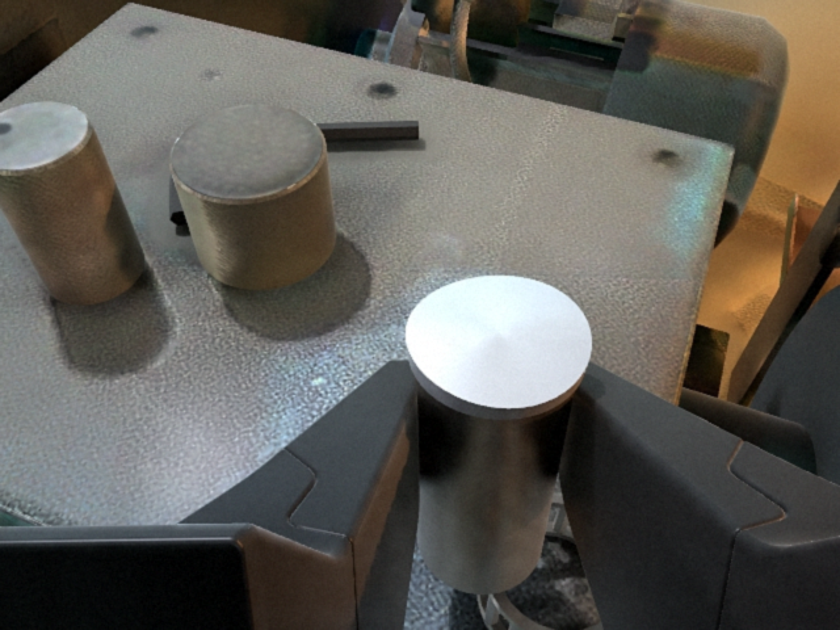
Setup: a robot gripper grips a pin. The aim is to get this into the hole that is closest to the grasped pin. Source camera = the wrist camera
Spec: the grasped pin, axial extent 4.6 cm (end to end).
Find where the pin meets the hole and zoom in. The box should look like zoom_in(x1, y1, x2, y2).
zoom_in(220, 150, 700, 630)
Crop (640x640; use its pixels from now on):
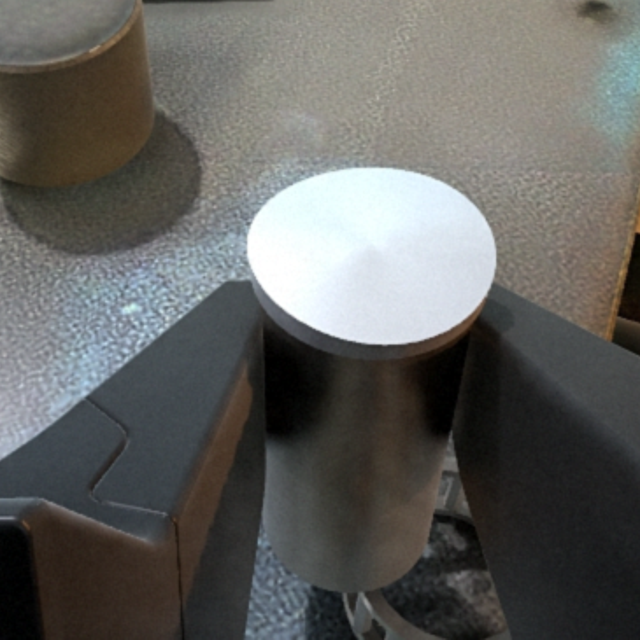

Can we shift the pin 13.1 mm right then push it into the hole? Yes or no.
No. Swing the pin's rear end 3° right and 6° towards the camera, pivoting on its lower end. Then make that move, and push it straight in.

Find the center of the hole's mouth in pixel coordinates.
[454, 551]

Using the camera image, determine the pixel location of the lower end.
[345, 515]

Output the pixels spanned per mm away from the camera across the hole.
8.1

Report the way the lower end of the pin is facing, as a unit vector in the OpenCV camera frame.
[0.01, 0.72, 0.69]

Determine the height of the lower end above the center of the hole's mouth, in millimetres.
1.1

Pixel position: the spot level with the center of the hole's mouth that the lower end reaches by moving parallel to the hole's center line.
[345, 519]
